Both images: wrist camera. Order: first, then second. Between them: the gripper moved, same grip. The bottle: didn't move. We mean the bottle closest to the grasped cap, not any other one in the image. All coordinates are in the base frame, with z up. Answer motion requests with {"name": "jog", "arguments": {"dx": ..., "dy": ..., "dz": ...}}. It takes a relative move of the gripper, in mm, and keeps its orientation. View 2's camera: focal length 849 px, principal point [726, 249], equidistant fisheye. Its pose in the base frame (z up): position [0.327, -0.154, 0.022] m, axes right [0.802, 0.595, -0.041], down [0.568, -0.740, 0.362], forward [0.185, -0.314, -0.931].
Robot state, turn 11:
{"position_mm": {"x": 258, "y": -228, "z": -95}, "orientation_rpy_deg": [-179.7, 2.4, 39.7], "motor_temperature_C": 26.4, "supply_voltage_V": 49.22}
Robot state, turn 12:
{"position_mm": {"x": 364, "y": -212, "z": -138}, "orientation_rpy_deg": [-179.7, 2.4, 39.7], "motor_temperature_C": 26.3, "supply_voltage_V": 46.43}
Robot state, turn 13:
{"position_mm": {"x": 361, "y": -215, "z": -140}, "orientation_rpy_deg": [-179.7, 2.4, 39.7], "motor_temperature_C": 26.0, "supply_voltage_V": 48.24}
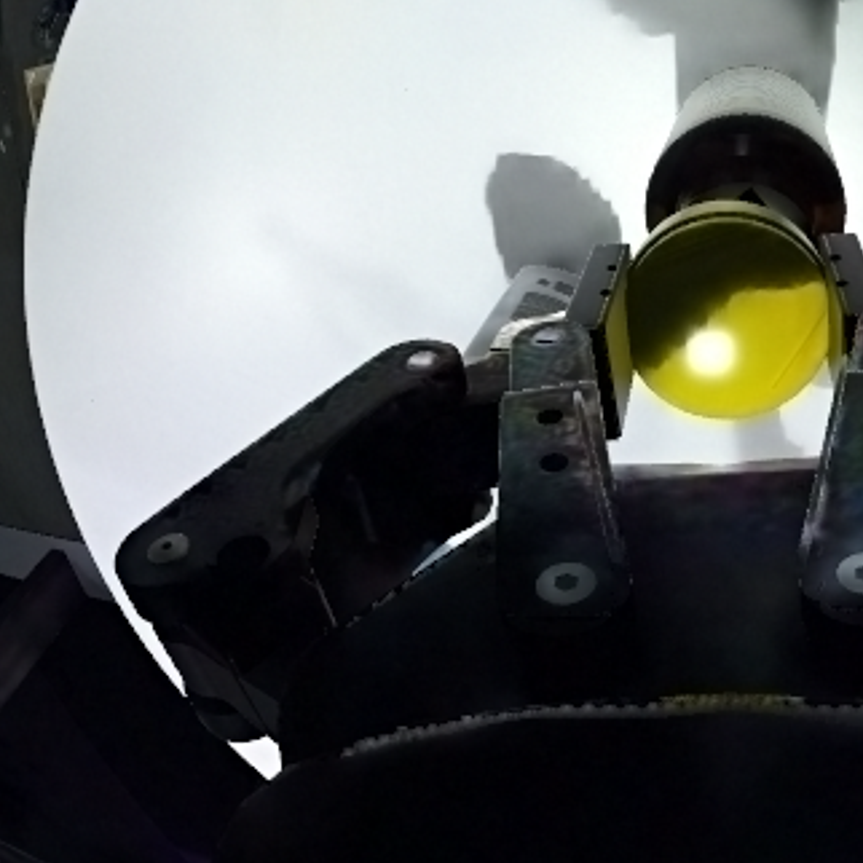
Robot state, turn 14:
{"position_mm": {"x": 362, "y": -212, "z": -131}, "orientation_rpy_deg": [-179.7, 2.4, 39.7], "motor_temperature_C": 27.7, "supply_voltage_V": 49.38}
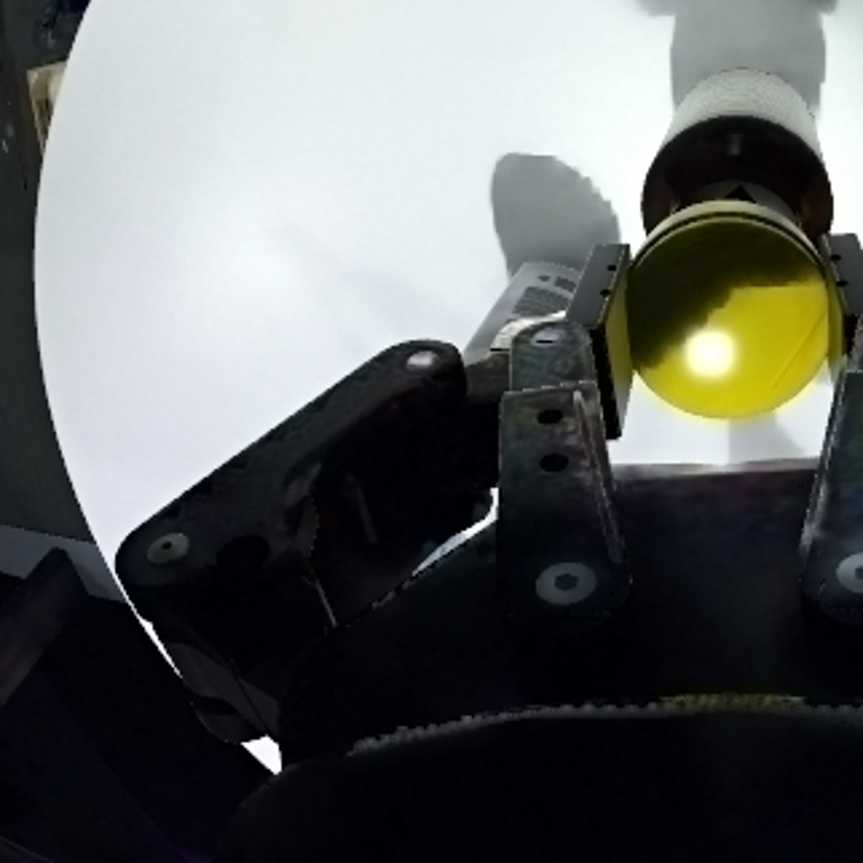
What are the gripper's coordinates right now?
{"x": 362, "y": -212, "z": -131}

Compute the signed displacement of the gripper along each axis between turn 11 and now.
{"x": 104, "y": 16, "z": -36}
